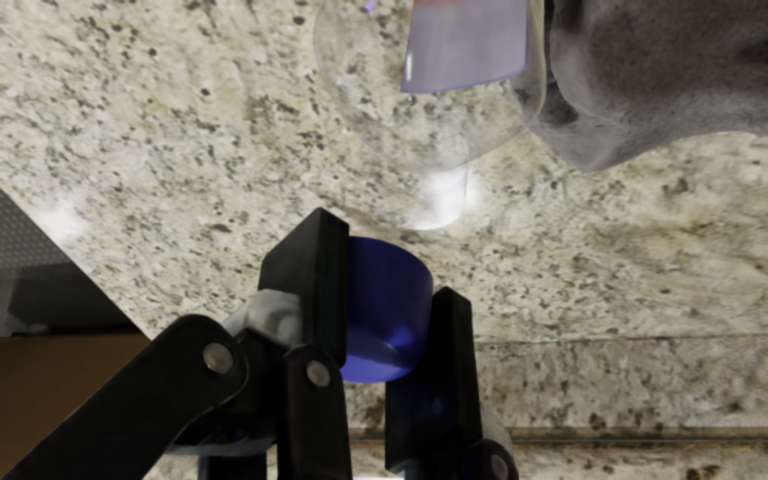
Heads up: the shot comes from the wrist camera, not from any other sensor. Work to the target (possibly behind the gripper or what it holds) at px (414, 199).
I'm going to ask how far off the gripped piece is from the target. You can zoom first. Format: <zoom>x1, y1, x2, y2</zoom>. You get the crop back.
<zoom>100, 10, 540, 450</zoom>
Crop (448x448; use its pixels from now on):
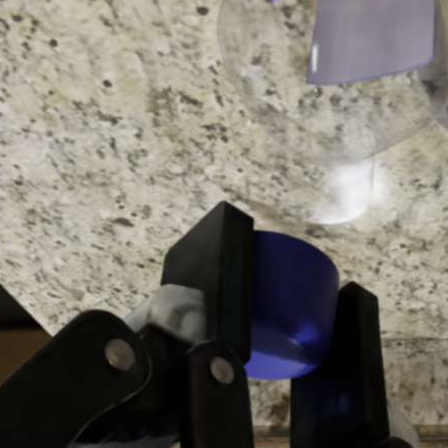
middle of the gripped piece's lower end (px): (268, 271)
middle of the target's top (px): (320, 192)
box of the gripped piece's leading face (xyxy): [198, 228, 339, 309]
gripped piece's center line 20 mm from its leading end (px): (254, 352)
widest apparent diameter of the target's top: 103 px
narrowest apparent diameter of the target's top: 65 px
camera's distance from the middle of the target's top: 20.3 cm
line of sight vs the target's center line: 51 degrees
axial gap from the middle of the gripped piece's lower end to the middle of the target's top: 30 mm
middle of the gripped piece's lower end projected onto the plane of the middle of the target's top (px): (285, 169)

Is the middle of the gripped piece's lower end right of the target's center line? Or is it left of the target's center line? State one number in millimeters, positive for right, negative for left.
-9

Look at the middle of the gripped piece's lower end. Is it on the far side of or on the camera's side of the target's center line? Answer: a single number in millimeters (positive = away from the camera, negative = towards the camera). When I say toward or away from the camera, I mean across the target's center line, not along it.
-7

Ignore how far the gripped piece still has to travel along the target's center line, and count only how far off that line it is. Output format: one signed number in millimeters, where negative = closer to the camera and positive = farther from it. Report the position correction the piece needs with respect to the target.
7
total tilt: 1 degree
